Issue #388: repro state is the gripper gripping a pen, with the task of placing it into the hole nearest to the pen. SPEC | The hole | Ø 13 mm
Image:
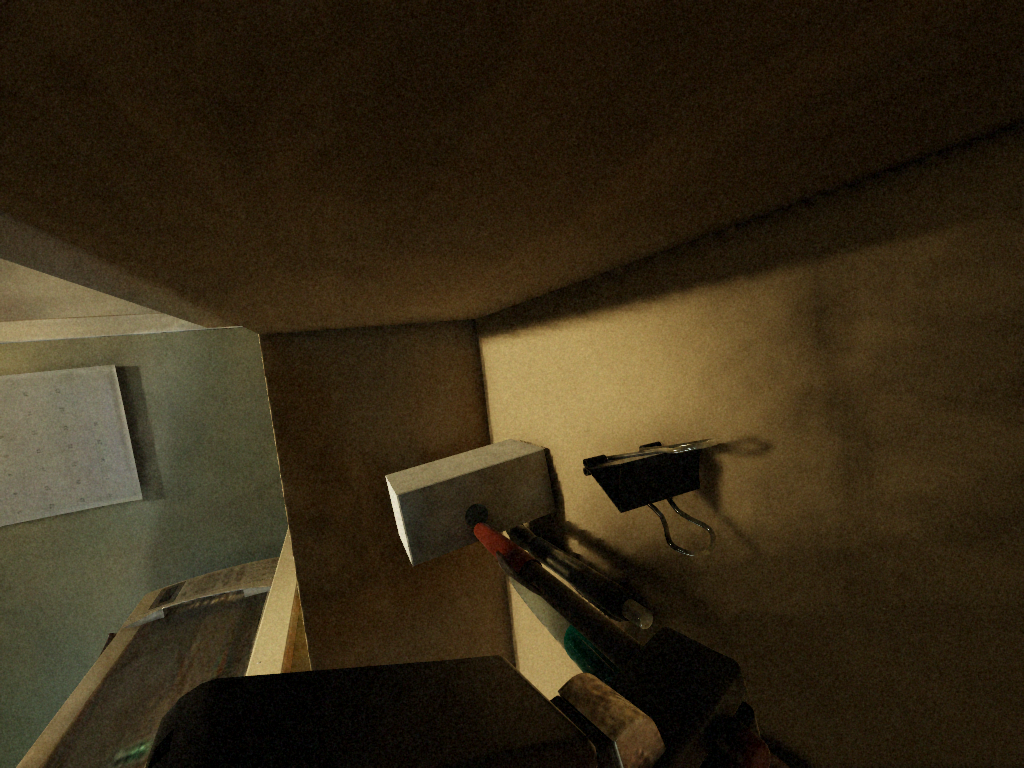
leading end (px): (480, 529)
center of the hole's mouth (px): (476, 515)
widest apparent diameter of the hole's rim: 26 px
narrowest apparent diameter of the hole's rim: 22 px
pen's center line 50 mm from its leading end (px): (525, 567)
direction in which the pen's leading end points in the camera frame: [-0.44, 0.00, 0.90]
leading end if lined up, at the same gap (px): (479, 518)
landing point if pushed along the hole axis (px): (477, 527)

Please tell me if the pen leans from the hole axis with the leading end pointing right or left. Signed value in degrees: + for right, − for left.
-3.1

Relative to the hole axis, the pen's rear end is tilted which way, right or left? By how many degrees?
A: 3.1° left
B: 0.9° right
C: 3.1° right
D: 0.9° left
C

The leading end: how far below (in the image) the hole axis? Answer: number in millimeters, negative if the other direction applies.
6
